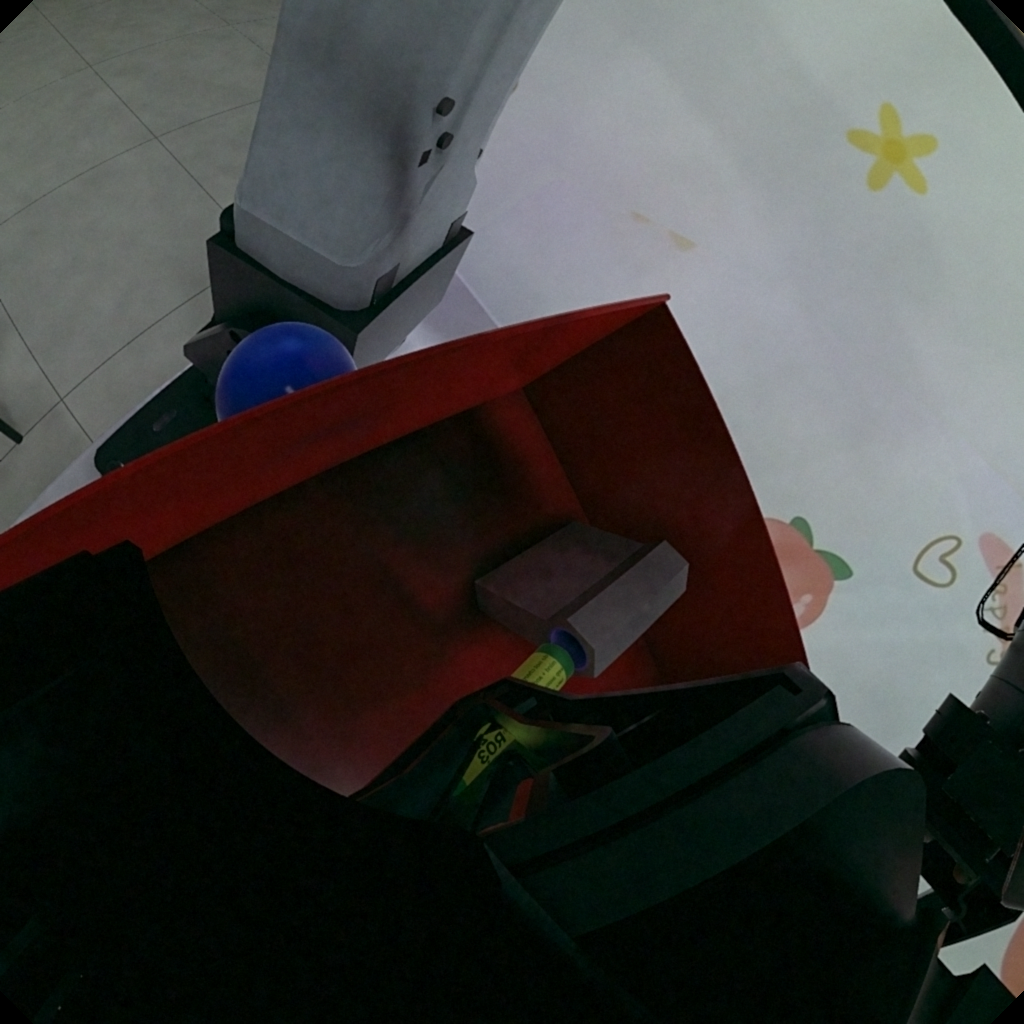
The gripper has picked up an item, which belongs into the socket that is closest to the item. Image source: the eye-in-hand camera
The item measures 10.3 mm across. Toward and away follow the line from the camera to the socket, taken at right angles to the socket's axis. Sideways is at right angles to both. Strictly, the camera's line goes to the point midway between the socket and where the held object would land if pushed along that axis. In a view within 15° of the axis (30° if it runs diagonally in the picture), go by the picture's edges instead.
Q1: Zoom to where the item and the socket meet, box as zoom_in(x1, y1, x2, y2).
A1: zoom_in(420, 570, 610, 760)
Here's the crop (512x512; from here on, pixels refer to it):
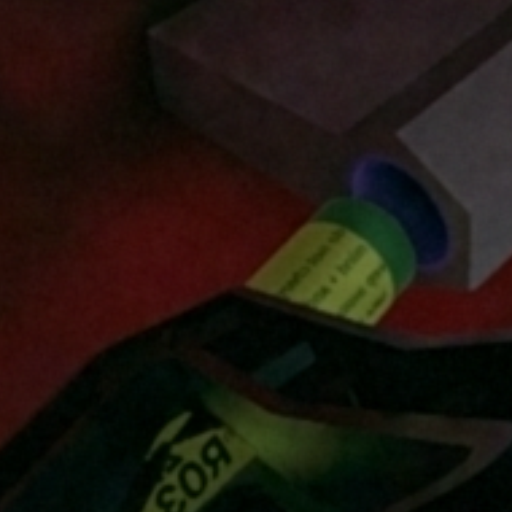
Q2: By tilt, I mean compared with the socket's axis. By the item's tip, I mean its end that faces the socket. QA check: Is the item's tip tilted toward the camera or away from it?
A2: The tip is tilted 7.5° away from the camera.
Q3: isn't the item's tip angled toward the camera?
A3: no
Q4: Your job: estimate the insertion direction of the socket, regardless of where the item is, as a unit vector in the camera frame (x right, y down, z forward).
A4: [0.72, -0.38, 0.58]
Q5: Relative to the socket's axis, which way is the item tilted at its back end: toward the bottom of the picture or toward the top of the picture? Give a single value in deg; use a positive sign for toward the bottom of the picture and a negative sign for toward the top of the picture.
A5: +6.9
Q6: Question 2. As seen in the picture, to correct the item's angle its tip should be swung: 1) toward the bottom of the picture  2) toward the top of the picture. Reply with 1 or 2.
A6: 1
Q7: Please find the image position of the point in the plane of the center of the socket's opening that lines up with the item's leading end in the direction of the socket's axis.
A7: (391, 220)
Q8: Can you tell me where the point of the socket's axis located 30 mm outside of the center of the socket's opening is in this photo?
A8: (144, 412)
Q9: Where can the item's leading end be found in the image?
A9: (375, 233)
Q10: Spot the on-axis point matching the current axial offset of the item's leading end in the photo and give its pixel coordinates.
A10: (383, 226)
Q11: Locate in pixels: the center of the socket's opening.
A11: (399, 213)
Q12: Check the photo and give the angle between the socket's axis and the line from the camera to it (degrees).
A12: 57.8 deg
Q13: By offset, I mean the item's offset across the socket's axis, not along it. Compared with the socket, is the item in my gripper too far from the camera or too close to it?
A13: It's too far from the camera.
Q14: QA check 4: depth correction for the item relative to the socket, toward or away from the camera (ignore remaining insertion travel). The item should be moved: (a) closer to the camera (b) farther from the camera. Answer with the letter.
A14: a
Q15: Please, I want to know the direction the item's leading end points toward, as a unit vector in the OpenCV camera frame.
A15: [0.59, -0.39, 0.71]
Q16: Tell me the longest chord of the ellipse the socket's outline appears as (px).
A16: 125 px
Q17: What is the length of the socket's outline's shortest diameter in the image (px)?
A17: 67 px
